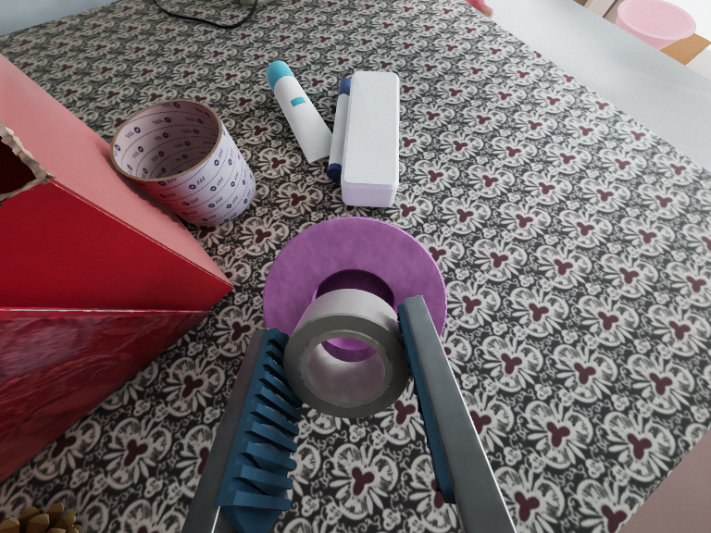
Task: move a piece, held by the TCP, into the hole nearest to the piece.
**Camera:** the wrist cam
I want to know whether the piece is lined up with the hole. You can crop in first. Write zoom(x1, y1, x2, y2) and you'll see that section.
zoom(280, 220, 450, 390)
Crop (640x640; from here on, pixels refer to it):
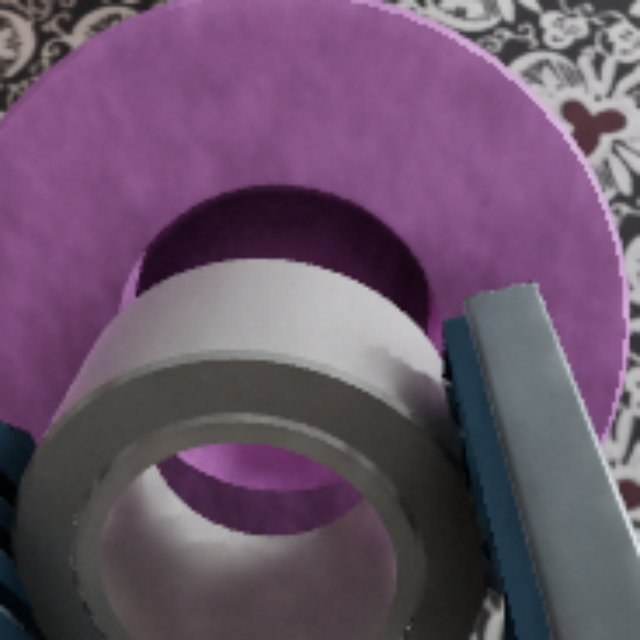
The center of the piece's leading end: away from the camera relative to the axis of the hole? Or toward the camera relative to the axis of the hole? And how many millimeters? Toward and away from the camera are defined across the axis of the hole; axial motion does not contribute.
away, 1.9 mm
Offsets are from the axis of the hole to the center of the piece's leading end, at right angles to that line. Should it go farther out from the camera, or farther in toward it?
Farther in toward the camera, 1.9 mm.
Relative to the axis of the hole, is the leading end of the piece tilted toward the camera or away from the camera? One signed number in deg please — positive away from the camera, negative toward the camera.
-5
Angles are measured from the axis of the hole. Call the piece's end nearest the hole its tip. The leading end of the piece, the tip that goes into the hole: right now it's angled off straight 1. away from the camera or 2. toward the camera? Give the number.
2
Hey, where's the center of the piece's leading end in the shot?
(265, 436)
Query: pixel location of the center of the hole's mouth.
(278, 343)
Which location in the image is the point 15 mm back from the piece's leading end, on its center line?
(250, 539)
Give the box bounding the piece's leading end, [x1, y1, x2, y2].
[75, 258, 460, 593]
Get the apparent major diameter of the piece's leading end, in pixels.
387 px
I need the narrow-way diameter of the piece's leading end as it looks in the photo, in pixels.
334 px
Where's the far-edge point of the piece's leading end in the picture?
(248, 592)
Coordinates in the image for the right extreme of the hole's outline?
(440, 362)
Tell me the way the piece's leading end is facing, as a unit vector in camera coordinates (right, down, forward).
[0.06, -0.30, 0.95]
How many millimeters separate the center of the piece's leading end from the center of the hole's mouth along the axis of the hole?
19.4 mm
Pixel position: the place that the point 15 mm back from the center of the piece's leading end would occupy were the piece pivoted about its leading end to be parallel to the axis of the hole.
(255, 525)
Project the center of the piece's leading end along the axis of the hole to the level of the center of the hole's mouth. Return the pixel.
(275, 357)
